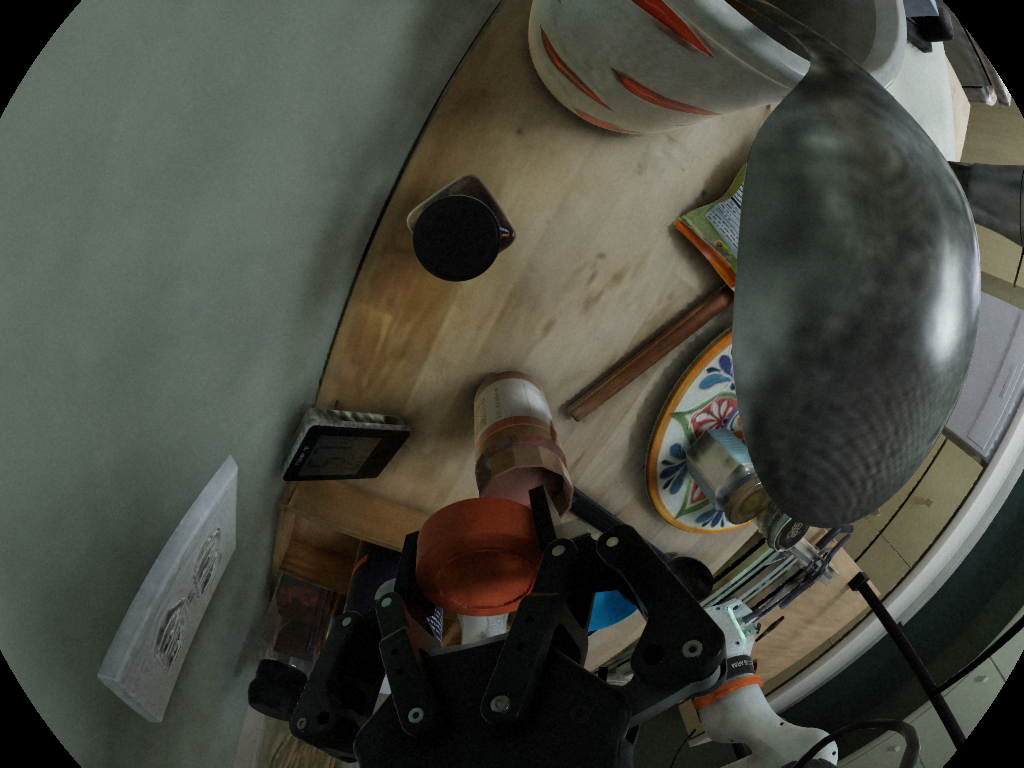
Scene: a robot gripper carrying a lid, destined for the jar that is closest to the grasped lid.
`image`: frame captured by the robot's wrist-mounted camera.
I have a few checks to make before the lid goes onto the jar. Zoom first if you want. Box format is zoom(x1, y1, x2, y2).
zoom(240, 370, 570, 700)
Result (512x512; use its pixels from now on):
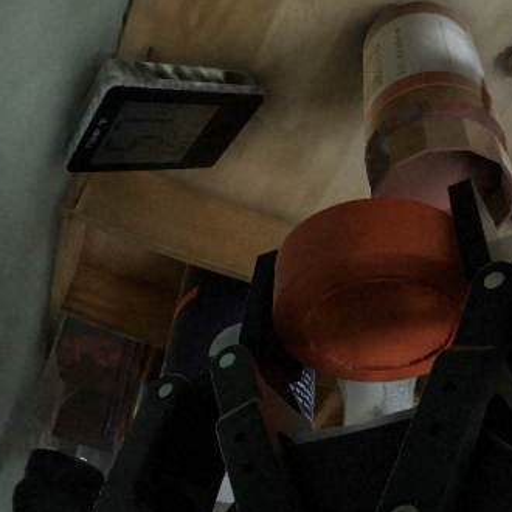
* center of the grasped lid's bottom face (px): [377, 273]
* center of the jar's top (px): [444, 204]
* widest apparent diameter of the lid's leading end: 204 px
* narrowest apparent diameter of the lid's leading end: 138 px
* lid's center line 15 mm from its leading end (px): [381, 313]
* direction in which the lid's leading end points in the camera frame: [-0.11, -0.39, 0.92]
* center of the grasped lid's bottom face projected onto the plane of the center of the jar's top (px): [373, 185]

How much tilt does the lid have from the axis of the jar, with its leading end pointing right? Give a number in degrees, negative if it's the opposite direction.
-1

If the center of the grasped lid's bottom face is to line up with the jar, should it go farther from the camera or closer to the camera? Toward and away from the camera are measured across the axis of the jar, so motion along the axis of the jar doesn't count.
farther

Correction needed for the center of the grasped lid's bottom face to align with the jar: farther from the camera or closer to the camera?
farther

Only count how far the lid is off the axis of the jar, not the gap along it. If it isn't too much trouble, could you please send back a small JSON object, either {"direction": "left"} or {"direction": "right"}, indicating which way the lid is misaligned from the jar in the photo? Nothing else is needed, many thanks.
{"direction": "left"}

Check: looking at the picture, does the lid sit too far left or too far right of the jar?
Too far left
